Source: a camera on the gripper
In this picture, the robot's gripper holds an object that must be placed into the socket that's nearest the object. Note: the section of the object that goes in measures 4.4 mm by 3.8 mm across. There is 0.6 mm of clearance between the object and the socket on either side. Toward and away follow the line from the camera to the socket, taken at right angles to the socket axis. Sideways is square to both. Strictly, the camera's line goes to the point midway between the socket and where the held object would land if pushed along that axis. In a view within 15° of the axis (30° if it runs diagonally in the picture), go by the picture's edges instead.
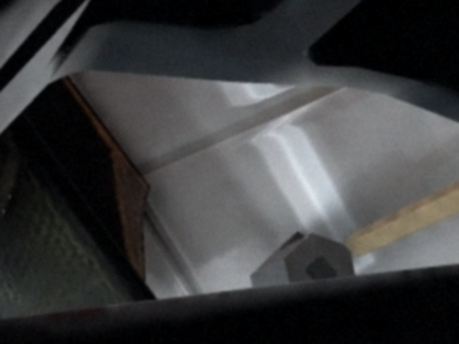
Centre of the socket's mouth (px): [321, 272]
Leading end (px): [356, 245]
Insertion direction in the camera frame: [-0.45, 0.19, 0.87]
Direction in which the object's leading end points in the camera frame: [-0.57, 0.25, 0.78]
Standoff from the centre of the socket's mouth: 1.8 mm
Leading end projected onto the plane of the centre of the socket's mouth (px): [353, 246]
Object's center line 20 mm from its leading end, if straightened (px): [393, 227]
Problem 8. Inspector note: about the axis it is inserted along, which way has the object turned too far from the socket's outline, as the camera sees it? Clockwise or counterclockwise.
counterclockwise
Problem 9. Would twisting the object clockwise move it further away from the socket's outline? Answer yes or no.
No
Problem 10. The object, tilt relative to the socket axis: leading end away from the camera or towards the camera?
Towards
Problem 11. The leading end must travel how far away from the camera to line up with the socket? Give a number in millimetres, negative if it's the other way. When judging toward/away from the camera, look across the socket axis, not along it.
-8.9
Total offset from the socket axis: 9.1 mm
